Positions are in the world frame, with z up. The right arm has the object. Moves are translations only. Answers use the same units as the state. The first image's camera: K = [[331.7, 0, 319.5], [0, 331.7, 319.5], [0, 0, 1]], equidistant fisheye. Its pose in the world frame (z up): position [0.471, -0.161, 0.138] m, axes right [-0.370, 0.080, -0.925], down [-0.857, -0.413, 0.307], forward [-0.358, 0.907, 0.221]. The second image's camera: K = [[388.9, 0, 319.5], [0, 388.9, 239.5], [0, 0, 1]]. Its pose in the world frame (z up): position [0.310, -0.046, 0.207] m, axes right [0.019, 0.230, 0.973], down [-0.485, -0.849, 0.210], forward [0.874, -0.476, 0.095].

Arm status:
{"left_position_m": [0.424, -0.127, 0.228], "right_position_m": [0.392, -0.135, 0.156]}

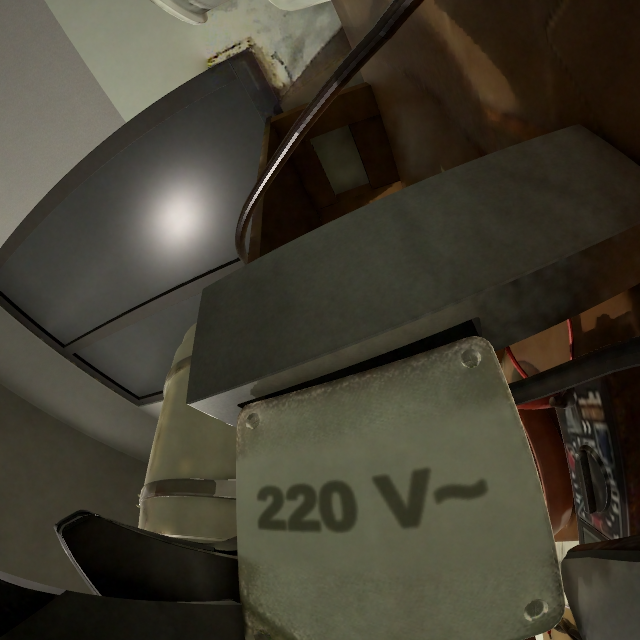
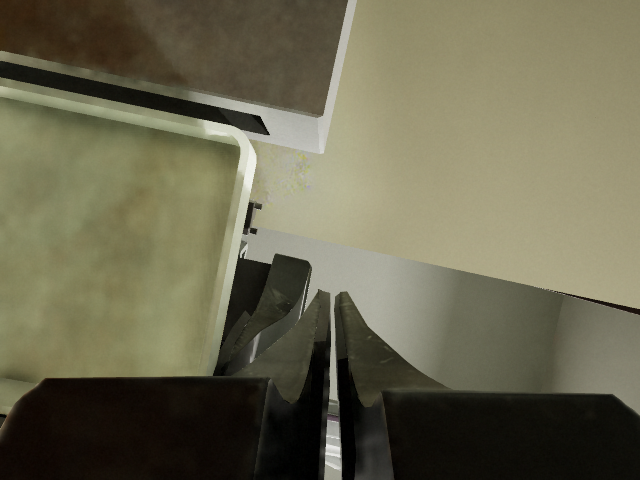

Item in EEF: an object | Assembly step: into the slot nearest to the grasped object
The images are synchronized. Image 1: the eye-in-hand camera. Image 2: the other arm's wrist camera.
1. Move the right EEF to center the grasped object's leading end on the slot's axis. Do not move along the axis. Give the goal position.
[0.390, -0.134, 0.157]
